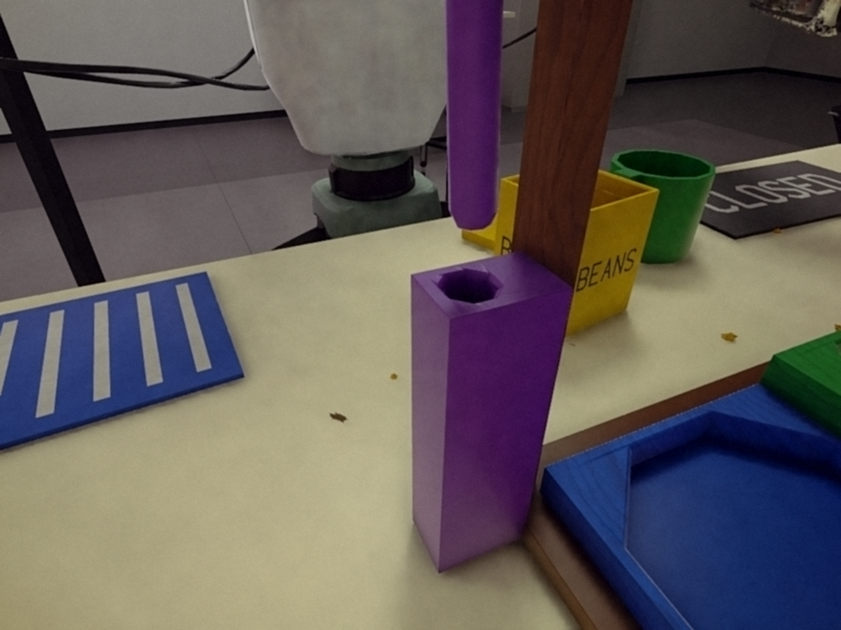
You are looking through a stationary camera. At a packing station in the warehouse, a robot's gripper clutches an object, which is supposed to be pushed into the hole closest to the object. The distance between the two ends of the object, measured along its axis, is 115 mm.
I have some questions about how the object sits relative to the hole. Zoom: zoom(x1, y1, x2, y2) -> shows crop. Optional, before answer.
zoom(320, 90, 610, 380)
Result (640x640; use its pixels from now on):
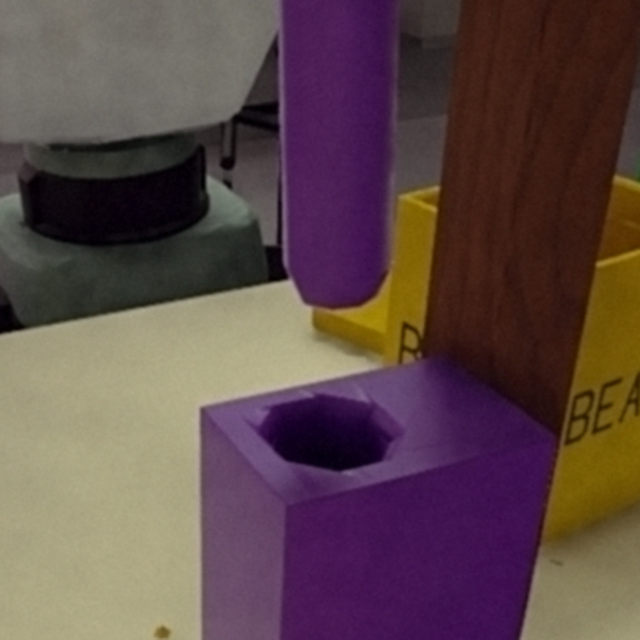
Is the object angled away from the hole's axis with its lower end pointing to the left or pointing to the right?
Right
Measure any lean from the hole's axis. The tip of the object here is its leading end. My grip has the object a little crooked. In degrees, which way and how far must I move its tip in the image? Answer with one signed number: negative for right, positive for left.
3.5°
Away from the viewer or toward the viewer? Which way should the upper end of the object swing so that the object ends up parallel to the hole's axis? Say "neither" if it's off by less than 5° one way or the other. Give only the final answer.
neither
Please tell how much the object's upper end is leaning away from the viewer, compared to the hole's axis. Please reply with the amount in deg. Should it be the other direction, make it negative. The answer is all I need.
+3.0
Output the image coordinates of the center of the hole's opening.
x=331, y=430
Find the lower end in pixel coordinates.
x=337, y=298
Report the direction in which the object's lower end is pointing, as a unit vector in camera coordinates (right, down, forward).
[0.05, 0.86, 0.51]
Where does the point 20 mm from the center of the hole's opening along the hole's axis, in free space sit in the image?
x=344, y=235
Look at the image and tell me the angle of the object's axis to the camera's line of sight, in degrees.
69.5
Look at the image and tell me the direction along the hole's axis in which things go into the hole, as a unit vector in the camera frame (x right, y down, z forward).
[0.00, 0.83, 0.56]
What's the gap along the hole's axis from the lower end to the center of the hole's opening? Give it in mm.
14 mm
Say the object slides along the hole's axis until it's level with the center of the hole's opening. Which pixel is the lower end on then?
x=328, y=433
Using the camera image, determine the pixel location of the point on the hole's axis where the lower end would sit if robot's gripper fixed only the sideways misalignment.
x=340, y=295
